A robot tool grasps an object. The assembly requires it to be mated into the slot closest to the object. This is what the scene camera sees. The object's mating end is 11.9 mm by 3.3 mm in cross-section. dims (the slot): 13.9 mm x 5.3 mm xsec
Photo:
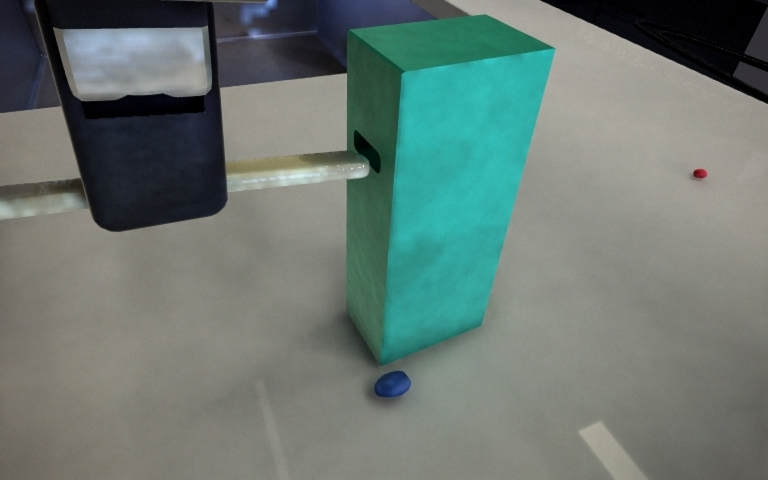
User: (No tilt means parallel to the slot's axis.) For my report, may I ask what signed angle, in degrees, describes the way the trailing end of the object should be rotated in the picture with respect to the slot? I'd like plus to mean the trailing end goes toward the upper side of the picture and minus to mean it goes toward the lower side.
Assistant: -6.4°
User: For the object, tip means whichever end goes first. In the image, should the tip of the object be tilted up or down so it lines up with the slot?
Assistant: up
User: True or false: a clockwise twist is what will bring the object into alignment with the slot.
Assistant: True
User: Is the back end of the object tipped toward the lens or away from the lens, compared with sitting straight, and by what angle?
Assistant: Toward the lens, 1.7°
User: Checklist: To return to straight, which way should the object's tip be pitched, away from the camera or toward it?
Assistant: The tip should be pitched 1.7° toward the camera.
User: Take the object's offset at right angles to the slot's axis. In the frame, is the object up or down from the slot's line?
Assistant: It's down from the line in the frame.
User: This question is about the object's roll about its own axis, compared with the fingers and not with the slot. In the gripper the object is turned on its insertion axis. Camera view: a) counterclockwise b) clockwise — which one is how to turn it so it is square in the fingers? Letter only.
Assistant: b
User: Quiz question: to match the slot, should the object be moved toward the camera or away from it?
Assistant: Away from it
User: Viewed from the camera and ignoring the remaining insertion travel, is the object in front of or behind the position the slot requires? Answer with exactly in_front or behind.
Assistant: in_front
